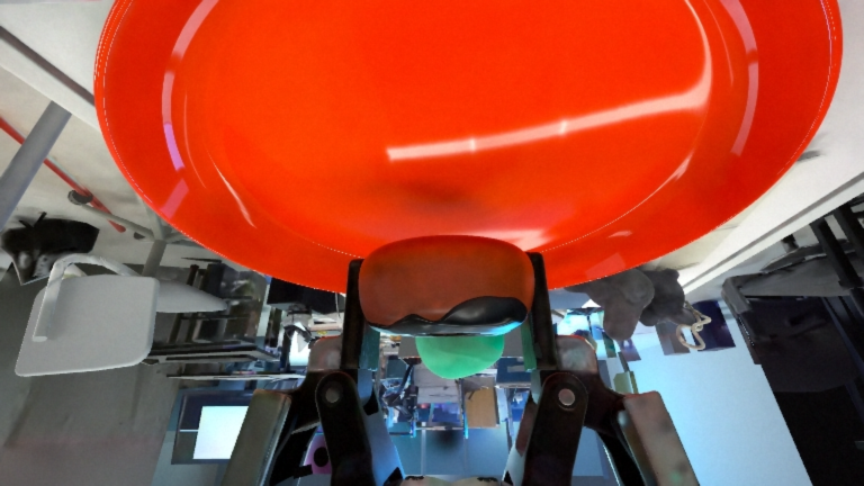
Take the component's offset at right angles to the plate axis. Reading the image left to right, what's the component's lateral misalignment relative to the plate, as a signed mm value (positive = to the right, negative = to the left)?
-2.0 mm
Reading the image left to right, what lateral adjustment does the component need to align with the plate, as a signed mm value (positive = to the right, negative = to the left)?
+2.0 mm
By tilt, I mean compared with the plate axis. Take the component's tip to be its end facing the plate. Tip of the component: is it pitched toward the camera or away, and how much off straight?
Toward, 9°
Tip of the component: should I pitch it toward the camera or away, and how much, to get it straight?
Away, 9°
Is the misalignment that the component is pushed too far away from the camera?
Yes
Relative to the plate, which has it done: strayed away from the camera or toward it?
away
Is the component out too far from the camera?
Yes
